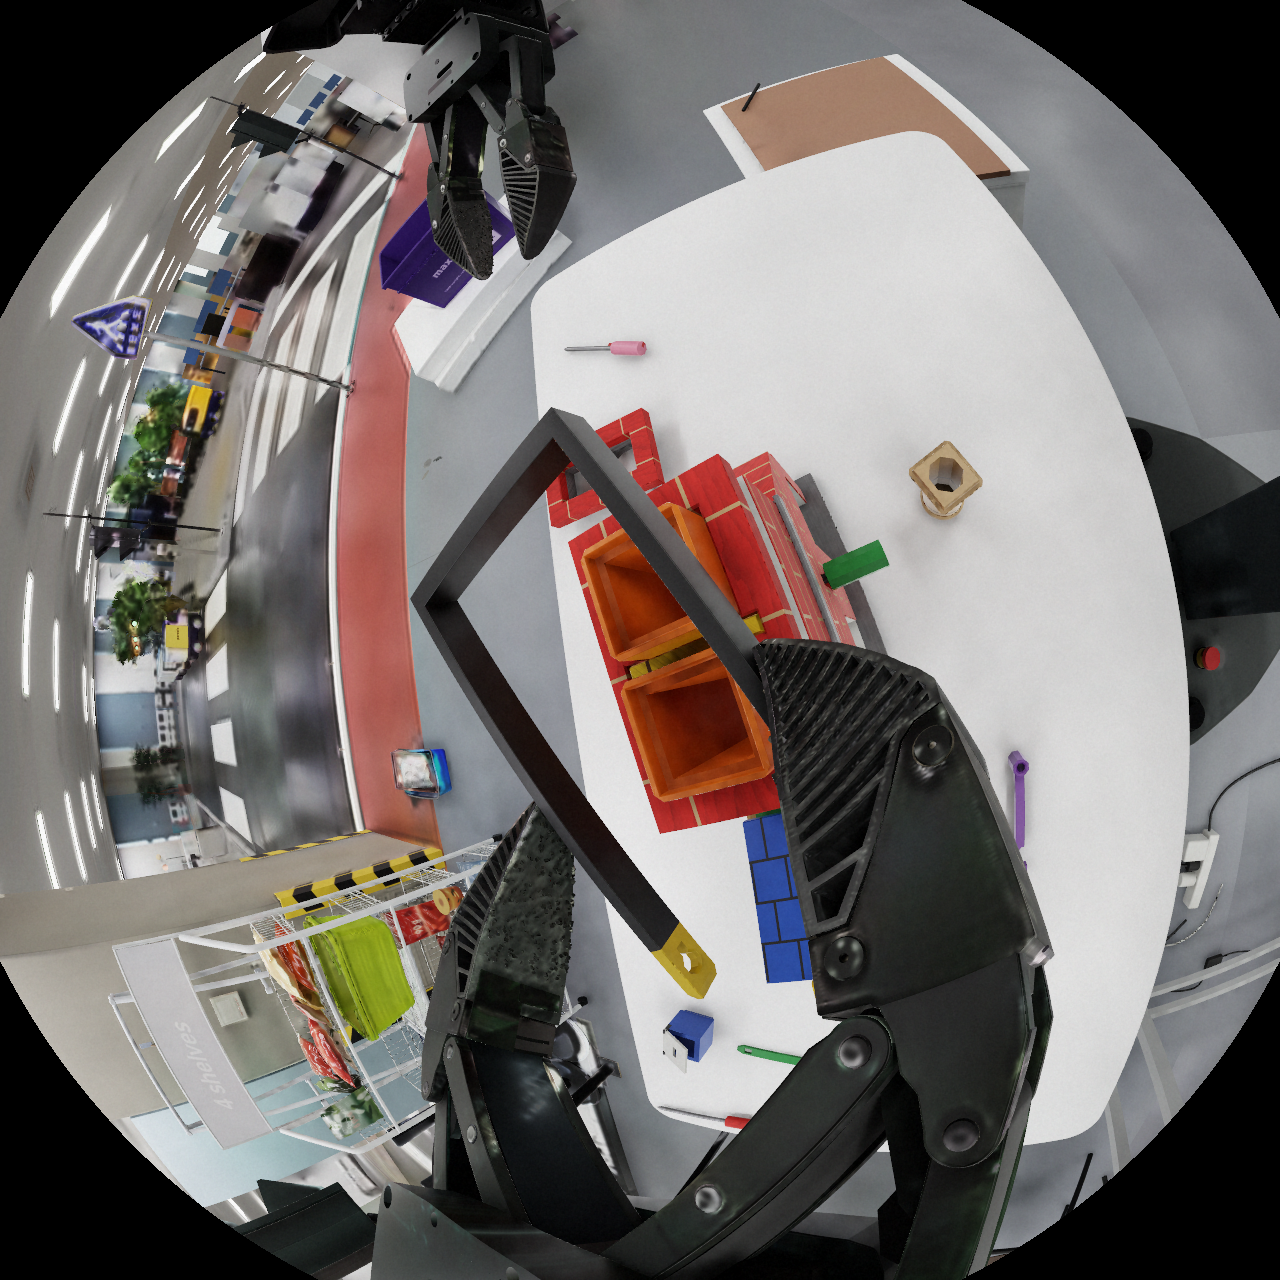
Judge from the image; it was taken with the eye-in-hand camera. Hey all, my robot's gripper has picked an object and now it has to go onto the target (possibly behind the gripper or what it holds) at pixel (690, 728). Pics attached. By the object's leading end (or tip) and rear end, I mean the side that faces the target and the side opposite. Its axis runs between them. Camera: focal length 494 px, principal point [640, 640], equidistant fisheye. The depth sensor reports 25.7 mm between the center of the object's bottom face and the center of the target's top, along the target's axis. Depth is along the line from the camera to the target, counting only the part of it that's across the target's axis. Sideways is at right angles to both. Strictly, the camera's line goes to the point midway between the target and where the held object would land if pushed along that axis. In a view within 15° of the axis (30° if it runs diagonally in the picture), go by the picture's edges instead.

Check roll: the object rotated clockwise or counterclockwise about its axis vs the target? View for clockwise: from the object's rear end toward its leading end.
Counterclockwise

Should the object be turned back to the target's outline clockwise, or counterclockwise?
clockwise

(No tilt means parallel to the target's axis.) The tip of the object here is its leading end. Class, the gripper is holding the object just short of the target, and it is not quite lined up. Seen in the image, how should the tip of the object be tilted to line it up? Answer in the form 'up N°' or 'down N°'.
down 11°

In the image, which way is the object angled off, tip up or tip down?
Tip up

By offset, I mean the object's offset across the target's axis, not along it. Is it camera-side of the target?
Yes.

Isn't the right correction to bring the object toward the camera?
No

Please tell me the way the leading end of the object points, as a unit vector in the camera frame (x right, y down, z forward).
[0.46, -0.19, 0.87]

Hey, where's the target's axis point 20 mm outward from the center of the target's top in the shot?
[659, 739]

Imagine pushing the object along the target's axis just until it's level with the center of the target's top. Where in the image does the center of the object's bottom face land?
[697, 723]
